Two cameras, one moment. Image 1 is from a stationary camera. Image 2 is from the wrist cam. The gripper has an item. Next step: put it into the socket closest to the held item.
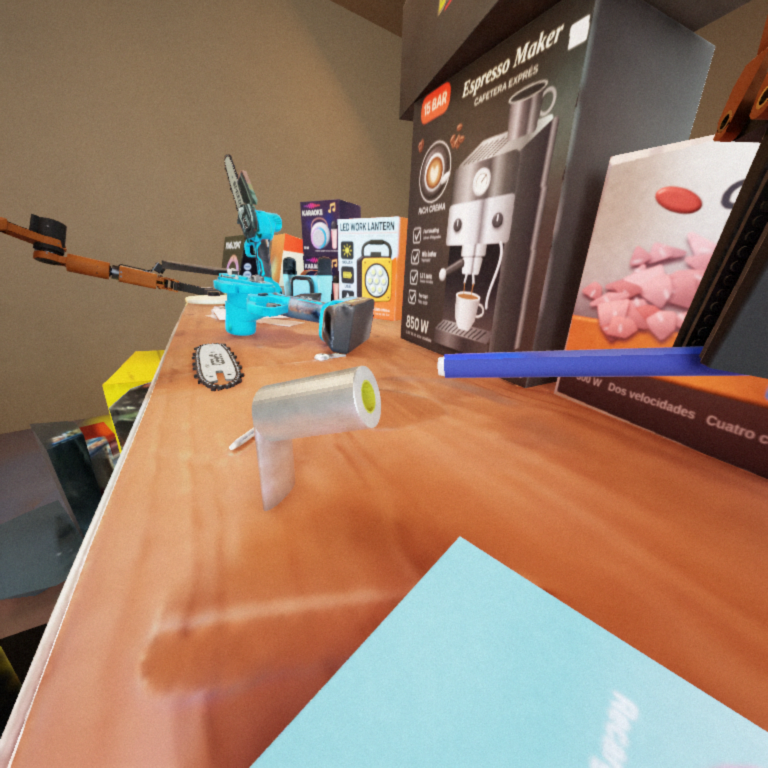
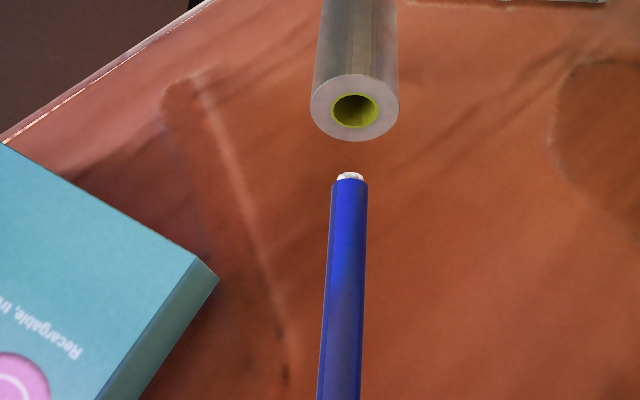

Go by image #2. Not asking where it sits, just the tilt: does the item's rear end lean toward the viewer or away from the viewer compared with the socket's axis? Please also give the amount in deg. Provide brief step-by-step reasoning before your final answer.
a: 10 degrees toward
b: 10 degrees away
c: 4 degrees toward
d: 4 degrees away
If it were straight, the item would be seen about 51° from end-on
It's seen about 61° from end-on
Its rear end leans 61 - 51 = 10° away from the viewer, so its leading end points toward the viewer
=> b

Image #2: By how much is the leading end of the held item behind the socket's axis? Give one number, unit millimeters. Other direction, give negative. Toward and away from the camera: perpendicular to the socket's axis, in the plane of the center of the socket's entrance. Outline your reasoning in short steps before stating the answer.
Image #2: leading end at [350, 178], socket at [354, 111]
Image #1: leading end at [438, 366], socket at [368, 396]
Let g be the gap along the axis, d the offset away from image #2's camera, and s the offset to the right in image #2
s ≈ -0.2 mm
In image #2 it looks 17.1 mm out along the axis: 0.68 g + 0.73 d = 17.1
In image #1 it looks -7.2 mm across the axis (down is positive): 0.95 d - 0.32 s = -7.2
Solving: g = 33.4 mm, d = -7.6 mm
=> -7.6
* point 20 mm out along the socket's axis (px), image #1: [412, 389]
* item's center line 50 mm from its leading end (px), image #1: [581, 363]
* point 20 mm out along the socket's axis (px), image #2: [352, 159]
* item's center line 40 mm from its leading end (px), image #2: [341, 335]
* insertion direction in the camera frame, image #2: [0.07, -0.80, 0.59]
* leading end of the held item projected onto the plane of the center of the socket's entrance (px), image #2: [354, 92]
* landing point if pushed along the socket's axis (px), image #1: [363, 380]

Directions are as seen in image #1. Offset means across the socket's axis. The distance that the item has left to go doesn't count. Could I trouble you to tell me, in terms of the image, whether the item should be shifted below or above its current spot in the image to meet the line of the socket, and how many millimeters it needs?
Below, 7.3 mm

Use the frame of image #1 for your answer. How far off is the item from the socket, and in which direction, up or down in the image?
7.3 mm up
